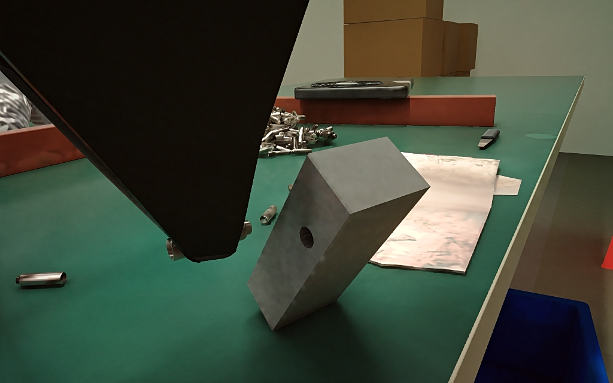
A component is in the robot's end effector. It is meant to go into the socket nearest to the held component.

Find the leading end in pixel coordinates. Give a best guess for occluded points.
(249, 226)

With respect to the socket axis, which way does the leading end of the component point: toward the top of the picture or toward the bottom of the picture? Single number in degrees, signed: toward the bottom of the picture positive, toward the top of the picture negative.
+0.6

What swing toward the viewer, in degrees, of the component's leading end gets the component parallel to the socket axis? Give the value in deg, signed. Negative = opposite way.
-1.2

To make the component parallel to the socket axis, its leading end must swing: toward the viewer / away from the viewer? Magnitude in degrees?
away, 1.2°

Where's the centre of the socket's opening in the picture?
(306, 237)

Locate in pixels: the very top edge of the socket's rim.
(302, 226)

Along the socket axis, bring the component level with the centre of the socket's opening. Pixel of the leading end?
(306, 209)

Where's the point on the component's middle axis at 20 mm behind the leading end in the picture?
(174, 248)

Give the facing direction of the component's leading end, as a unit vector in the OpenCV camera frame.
[0.81, -0.22, 0.55]

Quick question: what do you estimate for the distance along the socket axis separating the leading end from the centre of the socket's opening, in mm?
18.7 mm

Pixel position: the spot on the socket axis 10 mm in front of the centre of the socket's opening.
(278, 247)

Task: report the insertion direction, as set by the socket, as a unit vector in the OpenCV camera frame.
[0.79, -0.22, 0.57]

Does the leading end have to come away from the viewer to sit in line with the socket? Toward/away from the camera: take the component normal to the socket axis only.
yes
